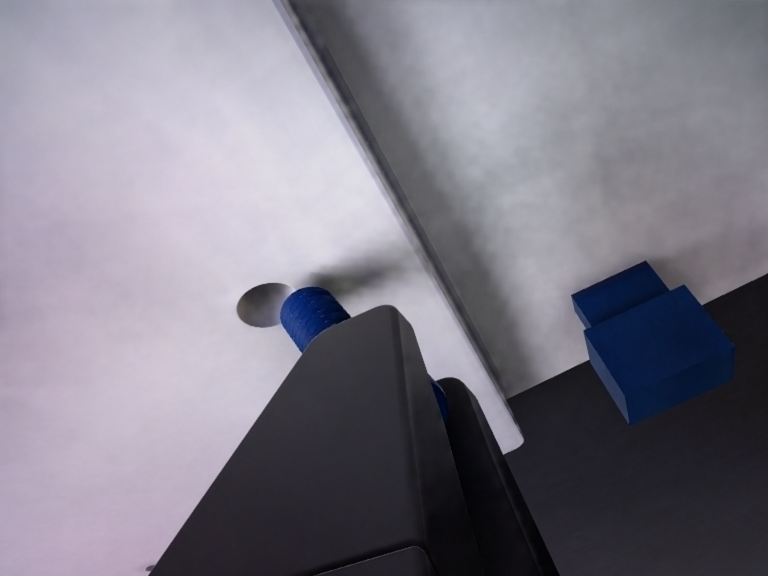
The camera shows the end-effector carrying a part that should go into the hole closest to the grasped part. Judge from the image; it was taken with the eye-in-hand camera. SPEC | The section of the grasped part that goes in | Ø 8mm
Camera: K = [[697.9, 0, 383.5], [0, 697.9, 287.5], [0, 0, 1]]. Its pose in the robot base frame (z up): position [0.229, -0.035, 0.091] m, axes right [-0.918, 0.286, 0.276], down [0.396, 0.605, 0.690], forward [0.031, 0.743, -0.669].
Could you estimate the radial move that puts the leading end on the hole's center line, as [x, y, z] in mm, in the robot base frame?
[5.2, 0.0, 0.0]

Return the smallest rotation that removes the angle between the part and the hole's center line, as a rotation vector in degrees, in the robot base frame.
[-11, 15, 0]

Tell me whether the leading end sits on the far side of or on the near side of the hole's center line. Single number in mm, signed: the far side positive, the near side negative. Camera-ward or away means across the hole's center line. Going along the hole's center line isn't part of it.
-1.2

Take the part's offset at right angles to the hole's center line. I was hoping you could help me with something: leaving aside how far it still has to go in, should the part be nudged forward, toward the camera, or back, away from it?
back

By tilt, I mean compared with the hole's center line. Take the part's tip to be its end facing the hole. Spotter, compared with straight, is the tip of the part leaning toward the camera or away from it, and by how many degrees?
Away from the camera, 15°

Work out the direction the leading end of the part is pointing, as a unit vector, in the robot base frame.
[0.26, 0.20, -0.94]

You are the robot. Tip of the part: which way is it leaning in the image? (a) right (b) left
b

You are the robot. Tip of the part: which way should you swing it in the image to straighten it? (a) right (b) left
a

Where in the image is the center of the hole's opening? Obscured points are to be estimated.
(269, 306)

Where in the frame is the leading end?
(306, 310)

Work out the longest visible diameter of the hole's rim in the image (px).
63

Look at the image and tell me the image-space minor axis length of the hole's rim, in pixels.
42

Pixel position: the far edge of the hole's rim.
(274, 326)

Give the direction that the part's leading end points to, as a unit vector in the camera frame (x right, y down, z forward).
[-0.45, -0.43, 0.79]

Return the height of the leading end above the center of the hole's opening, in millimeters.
3.7

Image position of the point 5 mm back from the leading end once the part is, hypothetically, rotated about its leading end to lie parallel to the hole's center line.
(314, 336)

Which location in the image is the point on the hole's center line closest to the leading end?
(273, 324)

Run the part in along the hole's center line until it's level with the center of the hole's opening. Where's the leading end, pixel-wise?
(301, 292)
